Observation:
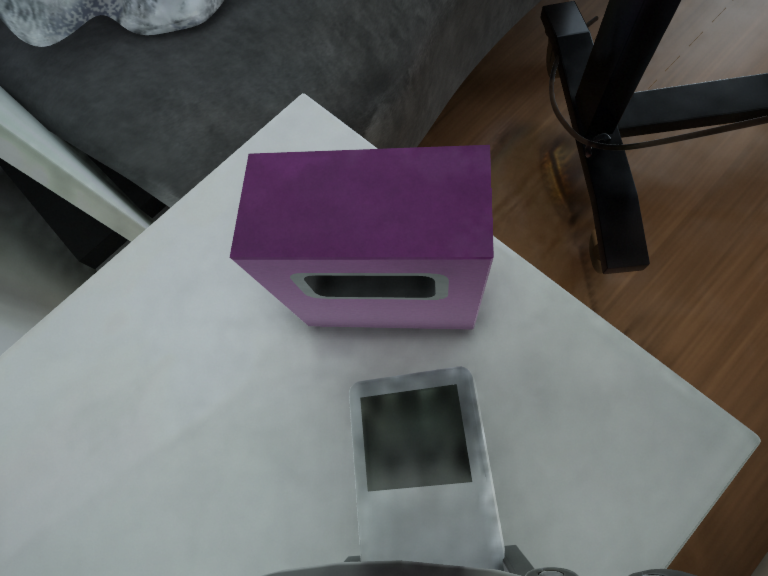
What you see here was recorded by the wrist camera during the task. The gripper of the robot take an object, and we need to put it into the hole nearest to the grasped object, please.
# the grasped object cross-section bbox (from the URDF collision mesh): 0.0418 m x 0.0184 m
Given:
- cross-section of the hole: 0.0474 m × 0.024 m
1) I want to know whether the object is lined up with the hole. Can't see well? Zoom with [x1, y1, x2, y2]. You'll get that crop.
[210, 156, 630, 576]
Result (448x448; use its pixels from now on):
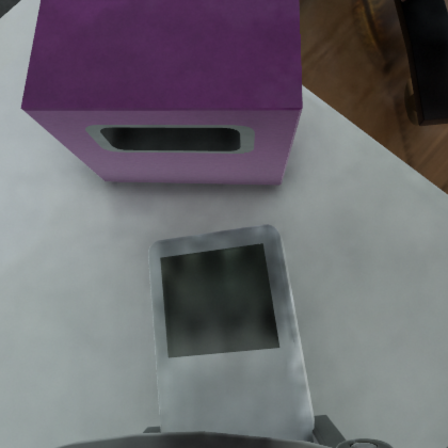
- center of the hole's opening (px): (172, 139)
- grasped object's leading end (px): (214, 234)
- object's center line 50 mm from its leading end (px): (236, 411)
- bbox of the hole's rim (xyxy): [96, 127, 240, 151]
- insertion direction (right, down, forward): [0.05, -0.94, 0.33]
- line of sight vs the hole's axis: 71 degrees
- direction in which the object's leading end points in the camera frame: [-0.10, -0.93, 0.36]
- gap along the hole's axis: 32.2 mm
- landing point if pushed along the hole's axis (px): (217, 140)
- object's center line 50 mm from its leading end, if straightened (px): (208, 411)
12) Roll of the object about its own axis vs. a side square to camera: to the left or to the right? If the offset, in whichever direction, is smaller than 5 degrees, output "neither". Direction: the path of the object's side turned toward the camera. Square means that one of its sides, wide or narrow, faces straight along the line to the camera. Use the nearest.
left
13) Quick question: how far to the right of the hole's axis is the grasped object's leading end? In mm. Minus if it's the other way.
15.7
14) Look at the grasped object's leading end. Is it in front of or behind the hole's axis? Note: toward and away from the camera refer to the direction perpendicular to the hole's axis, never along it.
in front
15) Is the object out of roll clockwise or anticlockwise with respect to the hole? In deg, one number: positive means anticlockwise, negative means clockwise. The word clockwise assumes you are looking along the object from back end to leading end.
8
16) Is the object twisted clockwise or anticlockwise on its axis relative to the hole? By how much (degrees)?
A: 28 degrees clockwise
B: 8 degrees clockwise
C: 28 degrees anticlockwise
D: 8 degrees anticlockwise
D
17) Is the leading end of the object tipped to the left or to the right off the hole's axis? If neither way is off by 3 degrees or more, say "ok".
left
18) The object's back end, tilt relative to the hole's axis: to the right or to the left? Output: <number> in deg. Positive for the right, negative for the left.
9
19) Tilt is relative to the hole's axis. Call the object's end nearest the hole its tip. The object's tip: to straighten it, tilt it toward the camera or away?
Toward, by 2°.
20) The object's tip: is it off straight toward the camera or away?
Away, by 2°.
